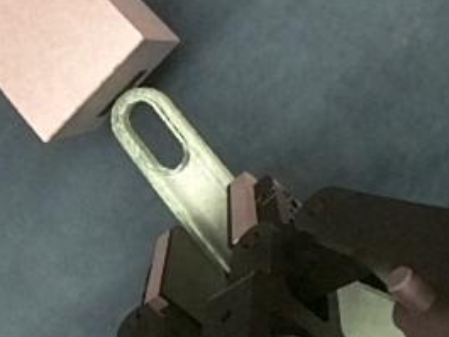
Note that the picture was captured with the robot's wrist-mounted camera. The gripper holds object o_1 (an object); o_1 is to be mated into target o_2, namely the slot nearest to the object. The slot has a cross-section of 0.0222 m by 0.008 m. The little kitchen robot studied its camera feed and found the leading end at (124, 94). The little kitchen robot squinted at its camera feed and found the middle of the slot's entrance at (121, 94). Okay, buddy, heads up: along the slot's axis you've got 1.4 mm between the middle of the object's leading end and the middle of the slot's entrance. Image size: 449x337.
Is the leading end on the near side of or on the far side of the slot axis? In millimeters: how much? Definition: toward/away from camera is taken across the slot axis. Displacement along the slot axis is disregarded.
Hard to tell from this view: somewhere between 7 mm to the near side and 5 mm to the far side. I'd look again from closer, or from another side.
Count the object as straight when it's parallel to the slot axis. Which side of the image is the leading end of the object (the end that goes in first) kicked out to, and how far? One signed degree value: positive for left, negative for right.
-6°
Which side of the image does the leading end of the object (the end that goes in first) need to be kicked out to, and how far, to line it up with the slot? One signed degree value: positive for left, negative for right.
6°
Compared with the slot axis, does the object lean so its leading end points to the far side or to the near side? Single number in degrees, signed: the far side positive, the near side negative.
1
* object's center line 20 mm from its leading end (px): (162, 143)
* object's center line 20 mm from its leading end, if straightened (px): (167, 139)
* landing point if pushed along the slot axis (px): (121, 91)
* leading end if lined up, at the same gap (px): (124, 97)
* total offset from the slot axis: 3 mm
